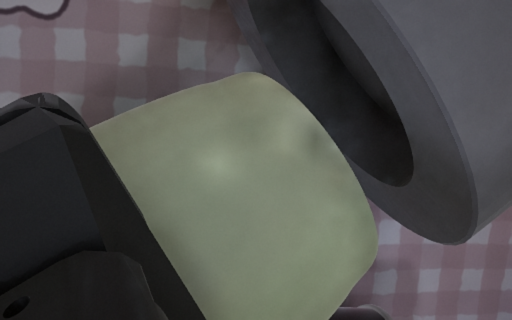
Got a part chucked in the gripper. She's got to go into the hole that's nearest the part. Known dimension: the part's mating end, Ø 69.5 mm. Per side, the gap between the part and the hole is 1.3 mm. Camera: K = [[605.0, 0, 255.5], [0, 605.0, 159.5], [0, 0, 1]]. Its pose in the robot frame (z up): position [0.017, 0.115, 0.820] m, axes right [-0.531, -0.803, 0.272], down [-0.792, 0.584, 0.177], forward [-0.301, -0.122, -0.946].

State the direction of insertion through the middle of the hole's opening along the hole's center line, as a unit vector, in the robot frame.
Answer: [0.00, -1.00, 0.00]
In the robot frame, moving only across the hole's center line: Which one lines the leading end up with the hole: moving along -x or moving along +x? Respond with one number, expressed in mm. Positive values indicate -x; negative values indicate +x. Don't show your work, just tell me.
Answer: -16
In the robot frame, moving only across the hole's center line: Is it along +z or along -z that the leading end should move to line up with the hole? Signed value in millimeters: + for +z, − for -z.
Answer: -6
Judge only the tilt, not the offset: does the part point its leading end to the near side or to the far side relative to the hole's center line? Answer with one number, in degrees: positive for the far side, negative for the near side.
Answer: +7.3
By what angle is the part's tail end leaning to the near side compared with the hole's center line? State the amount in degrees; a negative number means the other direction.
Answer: +7.3
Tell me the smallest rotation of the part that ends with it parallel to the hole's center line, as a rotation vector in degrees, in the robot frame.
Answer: [-6, 0, 5]
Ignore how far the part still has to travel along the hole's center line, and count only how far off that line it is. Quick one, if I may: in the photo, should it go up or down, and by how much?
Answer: Up, 17 mm
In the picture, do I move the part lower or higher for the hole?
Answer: Move it higher in the picture.
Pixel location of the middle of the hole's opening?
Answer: (322, 79)
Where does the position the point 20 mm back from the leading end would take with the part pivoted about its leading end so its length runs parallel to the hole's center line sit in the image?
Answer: (245, 212)
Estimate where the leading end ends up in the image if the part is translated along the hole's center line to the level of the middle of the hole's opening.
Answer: (359, 128)
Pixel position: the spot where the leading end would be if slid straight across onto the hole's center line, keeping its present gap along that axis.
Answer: (269, 118)
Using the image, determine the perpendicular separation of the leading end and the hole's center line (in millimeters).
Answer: 17
